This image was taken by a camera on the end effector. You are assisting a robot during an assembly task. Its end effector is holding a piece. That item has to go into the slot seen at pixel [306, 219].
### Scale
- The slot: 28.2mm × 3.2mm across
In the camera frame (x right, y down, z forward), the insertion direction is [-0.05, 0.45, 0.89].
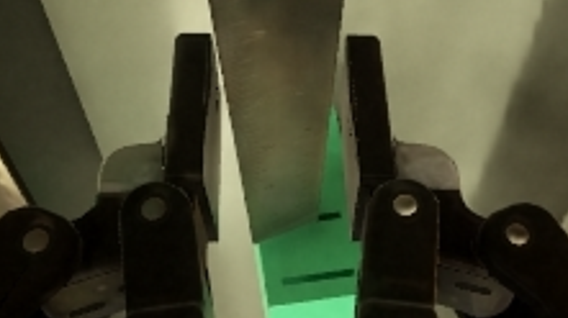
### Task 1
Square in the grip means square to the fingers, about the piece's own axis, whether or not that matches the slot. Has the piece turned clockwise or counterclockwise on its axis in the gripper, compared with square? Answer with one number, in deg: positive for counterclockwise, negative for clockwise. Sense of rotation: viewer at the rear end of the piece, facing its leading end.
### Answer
21
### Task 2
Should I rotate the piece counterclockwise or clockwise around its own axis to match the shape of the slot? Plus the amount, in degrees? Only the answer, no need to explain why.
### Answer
Clockwise, 13°
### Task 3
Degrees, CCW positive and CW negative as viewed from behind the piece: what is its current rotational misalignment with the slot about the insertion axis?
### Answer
13°
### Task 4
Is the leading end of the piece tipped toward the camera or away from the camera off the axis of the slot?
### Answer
Away
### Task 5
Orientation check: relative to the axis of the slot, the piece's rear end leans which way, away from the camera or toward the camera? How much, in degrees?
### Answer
Toward, 16°
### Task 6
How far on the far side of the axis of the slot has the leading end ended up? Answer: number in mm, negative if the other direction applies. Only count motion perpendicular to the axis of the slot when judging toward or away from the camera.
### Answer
-13
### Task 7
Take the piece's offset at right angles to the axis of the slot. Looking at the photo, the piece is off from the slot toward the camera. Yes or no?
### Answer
Yes
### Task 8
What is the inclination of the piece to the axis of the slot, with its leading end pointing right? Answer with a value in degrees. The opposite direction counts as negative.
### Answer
0
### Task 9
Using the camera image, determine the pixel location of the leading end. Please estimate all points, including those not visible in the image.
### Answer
[285, 231]
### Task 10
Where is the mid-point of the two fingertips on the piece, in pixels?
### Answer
[281, 67]
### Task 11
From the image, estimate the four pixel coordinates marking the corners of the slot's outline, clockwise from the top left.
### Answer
[270, 220], [340, 211], [341, 218], [271, 227]
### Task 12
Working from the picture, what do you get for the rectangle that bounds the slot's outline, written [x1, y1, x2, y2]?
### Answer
[270, 211, 341, 227]
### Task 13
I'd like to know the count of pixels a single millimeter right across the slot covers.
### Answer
2.5
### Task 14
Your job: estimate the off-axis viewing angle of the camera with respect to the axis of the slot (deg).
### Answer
35°
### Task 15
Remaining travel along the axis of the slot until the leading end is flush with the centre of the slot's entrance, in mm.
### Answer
11 mm
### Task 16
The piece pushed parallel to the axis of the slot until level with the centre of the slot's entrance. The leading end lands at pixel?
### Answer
[285, 247]
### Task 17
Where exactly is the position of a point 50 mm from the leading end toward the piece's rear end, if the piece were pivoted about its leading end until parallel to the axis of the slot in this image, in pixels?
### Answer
[283, 141]
